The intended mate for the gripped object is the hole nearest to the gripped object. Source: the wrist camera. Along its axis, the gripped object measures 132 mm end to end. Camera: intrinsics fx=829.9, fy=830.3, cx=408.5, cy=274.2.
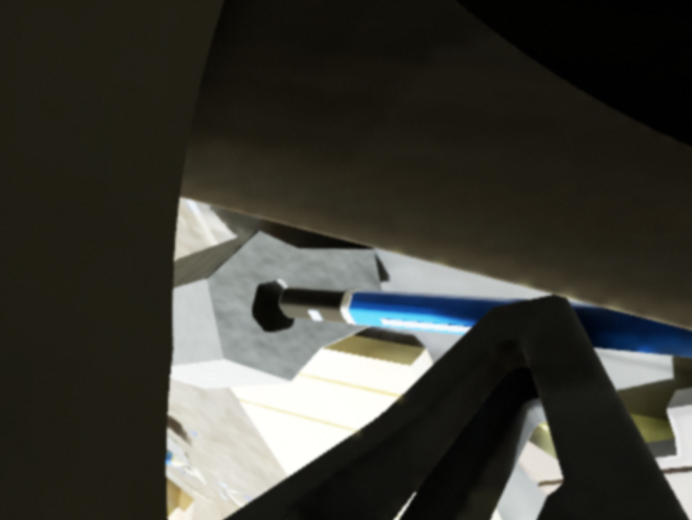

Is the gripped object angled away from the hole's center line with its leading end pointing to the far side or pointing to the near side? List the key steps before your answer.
Leading end at [288, 301]
50 mm back along its center line: [445, 313]
If it were straight, that would be at [419, 273]
The difference has a component of 20.7 px to the far side
At about 3.79 px/mm, that's 20.7 / 3.79 = 5.5 mm
Its rear end leans asin(5.5 / 50) = 6° that way, so its leading end points to the near side
Final answer: near side
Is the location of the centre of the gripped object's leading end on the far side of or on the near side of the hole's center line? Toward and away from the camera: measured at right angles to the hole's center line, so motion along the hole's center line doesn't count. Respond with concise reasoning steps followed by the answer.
Leading end at [288, 301], hole at [275, 306]
Gap along the axis ≈ 9.2 mm
Pushed straight in, it lands at [269, 305]
Its miss has a component of 5.4 px to the near side
Scale that way ≈ 3.49 px/mm
Offset = 5.4 / 3.49 = 1.5 mm
Final answer: near side
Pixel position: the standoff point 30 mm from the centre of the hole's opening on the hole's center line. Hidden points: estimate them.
[342, 292]
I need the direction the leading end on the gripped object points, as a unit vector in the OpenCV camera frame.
[-0.73, -0.03, 0.68]
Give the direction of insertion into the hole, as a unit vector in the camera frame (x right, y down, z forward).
[-0.63, 0.13, 0.77]
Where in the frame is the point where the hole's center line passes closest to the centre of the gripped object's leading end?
[294, 302]
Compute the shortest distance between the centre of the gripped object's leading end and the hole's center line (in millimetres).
1.7 mm
